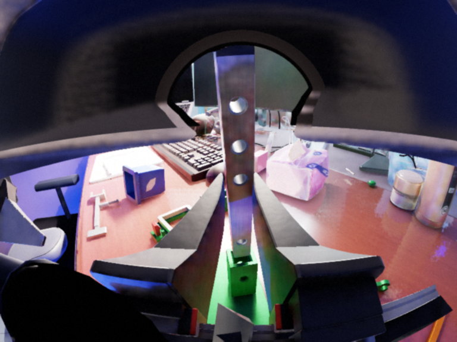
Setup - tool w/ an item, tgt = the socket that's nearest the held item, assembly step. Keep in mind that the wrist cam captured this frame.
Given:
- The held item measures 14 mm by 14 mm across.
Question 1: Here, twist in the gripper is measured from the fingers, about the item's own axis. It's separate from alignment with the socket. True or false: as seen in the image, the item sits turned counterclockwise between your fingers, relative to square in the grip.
True
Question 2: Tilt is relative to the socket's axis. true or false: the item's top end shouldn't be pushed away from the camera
false
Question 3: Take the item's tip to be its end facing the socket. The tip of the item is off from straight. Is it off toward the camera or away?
away
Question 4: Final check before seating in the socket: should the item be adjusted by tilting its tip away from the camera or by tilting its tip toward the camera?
It should be adjusted by tilting its tip 19° toward the camera.
